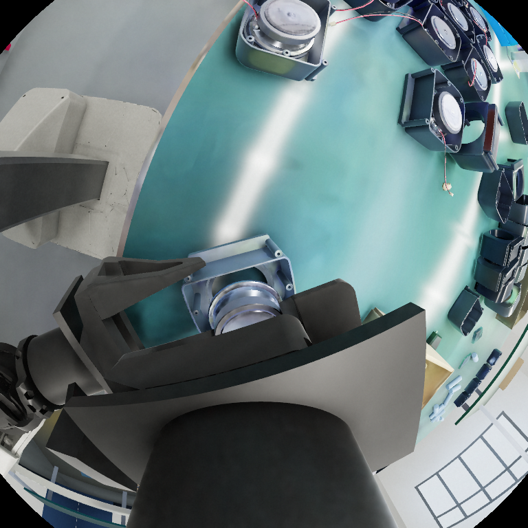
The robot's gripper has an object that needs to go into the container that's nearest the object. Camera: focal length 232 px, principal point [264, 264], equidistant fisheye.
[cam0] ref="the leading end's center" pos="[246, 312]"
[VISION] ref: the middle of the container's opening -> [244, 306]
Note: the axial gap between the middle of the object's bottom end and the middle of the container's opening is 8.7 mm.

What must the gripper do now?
It's lined up and straight, so slide it straight in.
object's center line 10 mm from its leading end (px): [248, 321]
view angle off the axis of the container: 32°
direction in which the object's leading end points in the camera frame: [-0.21, -0.39, 0.90]
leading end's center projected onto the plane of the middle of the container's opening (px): [244, 306]
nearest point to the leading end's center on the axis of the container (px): [246, 312]
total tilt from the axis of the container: 2°
